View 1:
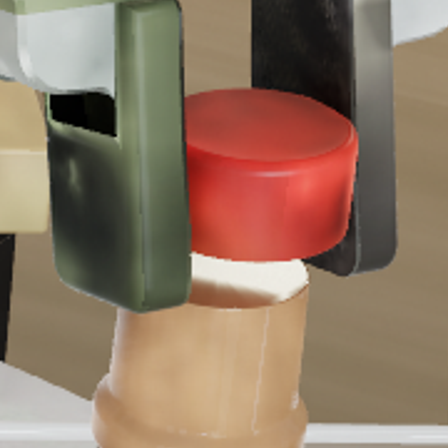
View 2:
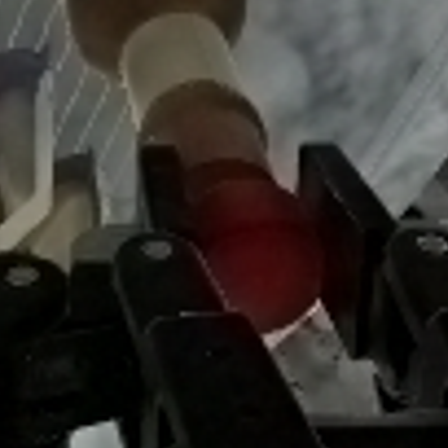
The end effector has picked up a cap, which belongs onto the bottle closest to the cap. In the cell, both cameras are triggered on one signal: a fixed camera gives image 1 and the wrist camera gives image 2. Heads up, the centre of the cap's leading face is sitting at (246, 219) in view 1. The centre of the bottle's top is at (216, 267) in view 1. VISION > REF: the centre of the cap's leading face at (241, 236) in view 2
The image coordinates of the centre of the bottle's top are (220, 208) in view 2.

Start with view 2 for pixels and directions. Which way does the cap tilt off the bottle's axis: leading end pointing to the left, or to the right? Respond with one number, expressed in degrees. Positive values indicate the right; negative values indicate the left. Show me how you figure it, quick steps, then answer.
Leading end at (241, 236)
10 mm back along its center line: (251, 274)
If it were straight, that would be at (253, 275)
The difference has a component of 1.7 px to the left
At about 5.92 px/mm, that's 1.7 / 5.92 = 0.3 mm
Its rear end leans asin(0.3 / 10) = 2° that way, so its leading end points to the right
Answer: 2

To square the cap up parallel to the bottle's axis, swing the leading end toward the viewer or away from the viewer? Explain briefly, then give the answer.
If it were straight, the cap would be seen about 42° from end-on
It's seen about 40° from end-on
Its rear end leans 42 - 40 = 2° toward the viewer, so its leading end points away from the viewer
Answer: Toward

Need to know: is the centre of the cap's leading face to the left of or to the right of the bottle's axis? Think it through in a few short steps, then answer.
Leading end at (241, 236), bottle at (220, 208)
Gap along the axis ≈ 6.4 mm
Pushed straight on, it lands at (234, 213)
Its miss has a component of 11.9 px to the right
Scale that way ≈ 5.42 px/mm
Offset = 11.9 / 5.42 = 2.2 mm
Answer: Right

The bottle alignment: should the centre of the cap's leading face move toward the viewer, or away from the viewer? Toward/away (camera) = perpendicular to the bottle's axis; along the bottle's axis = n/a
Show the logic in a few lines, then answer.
View 2: leading end at (241, 236), bottle at (220, 208)
View 1: leading end at (246, 219), bottle at (216, 267)
Let g be the gap along the axis, d the offset away from view 2's camera, and s the offset to the right in view 2
s ≈ 2.2 mm
In view 2 it looks 5.7 mm out along the axis: 0.65 g + 0.76 d - 0.01 s = 5.7
In view 1 it looks 6.1 mm out along the axis: 0.91 g - 0.26 d + 0.32 s = 6.1
Solving: g = 6.5 mm, d = 2.0 mm
Answer: Toward
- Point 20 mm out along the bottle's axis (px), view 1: (233, 113)
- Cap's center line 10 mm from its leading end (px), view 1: (250, 142)
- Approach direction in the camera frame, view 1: [-0.09, 0.92, 0.39]
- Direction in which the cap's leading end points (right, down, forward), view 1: [-0.04, 0.92, 0.38]
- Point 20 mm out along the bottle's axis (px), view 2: (242, 285)
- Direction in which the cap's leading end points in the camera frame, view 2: [-0.02, -0.45, 0.89]
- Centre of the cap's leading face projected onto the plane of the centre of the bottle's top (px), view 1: (240, 268)
